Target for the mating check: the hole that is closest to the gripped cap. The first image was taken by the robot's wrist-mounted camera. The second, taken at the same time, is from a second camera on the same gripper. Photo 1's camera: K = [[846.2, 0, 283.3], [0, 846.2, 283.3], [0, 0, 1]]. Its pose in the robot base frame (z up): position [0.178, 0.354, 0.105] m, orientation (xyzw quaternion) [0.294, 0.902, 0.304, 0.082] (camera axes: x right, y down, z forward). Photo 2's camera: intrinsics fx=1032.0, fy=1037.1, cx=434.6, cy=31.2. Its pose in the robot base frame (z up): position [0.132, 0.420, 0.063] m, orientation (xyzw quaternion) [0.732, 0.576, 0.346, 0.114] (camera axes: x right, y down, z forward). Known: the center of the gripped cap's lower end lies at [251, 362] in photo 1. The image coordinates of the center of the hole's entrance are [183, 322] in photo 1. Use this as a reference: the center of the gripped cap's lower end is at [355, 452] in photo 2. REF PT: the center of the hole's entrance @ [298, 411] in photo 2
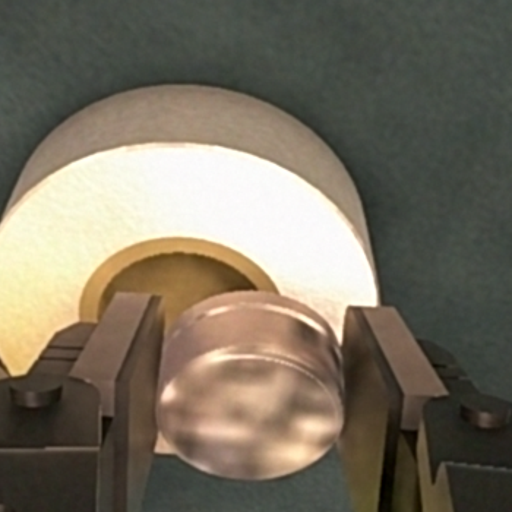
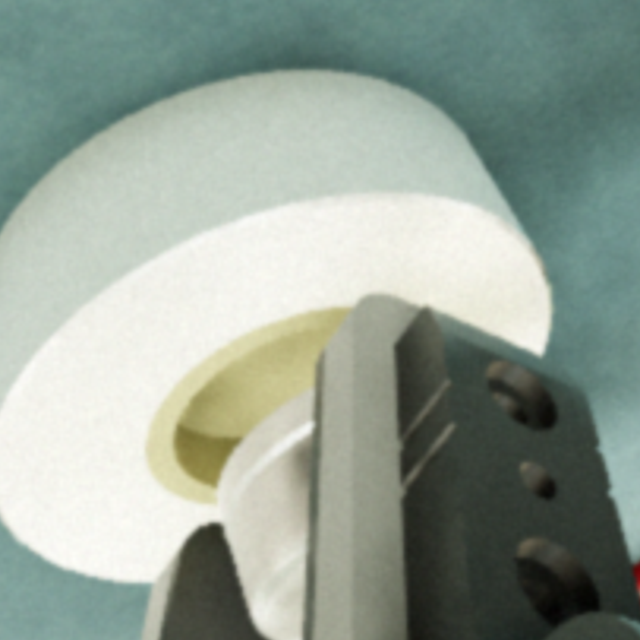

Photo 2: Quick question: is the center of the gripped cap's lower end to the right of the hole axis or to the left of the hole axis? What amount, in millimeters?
right, 4 mm
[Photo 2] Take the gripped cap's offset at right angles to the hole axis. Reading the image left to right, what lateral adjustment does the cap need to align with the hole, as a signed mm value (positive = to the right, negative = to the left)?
-4 mm
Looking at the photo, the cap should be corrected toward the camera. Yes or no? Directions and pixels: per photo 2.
No
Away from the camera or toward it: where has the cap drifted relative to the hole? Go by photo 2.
Toward it
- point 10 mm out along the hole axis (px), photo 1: [179, 362]
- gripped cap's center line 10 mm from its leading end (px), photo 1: [250, 409]
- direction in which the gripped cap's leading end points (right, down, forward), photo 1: [-0.02, -0.60, 0.80]
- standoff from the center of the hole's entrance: 14 mm
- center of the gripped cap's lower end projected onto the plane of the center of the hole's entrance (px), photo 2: [315, 342]
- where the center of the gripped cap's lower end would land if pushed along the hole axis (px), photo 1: [251, 306]
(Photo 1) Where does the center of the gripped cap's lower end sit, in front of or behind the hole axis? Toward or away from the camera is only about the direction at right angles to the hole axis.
in front
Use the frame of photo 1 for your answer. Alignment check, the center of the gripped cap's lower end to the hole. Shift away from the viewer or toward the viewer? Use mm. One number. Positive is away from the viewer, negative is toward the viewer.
4
